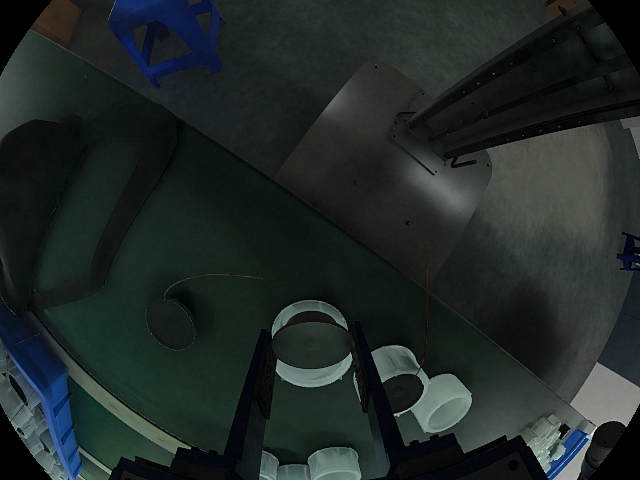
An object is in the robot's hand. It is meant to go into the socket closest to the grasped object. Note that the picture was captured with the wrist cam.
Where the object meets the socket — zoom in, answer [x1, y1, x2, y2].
[180, 200, 410, 430]
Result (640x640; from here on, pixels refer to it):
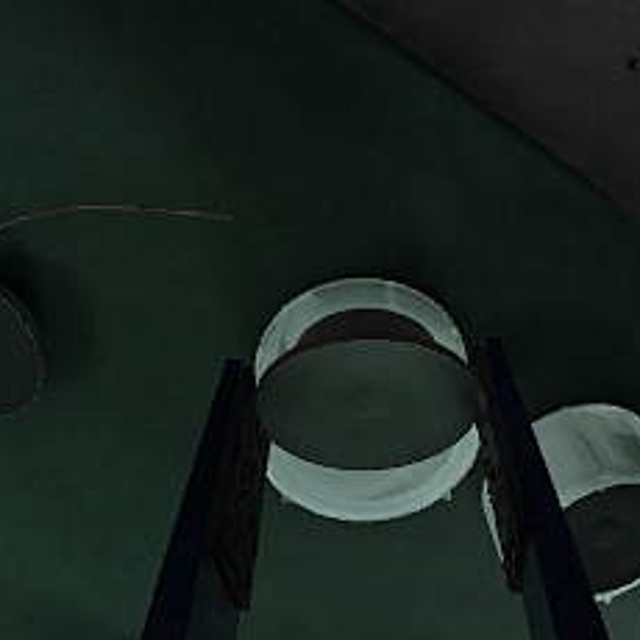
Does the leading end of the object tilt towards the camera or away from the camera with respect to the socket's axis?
towards
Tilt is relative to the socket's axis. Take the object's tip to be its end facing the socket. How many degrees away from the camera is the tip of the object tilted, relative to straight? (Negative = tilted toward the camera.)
-21°
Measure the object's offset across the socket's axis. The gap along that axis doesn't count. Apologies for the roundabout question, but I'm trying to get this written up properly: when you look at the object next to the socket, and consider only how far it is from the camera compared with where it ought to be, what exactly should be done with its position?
Move it farther from the camera
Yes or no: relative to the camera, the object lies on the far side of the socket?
No
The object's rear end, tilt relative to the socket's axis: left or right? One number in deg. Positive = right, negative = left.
-3
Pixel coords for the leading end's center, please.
(365, 350)
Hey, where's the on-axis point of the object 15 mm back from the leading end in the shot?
(367, 398)
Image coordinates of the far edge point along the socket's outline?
(376, 506)
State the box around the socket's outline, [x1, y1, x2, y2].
[275, 360, 459, 506]
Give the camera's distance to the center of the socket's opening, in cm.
19.2 cm
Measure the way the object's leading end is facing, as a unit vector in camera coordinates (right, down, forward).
[-0.06, -0.48, 0.88]
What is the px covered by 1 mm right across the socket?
3.7
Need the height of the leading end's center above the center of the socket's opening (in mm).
5 mm
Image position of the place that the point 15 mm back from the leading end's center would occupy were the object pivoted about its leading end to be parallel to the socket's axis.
(368, 380)
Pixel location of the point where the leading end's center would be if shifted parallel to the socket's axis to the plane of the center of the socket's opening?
(364, 341)
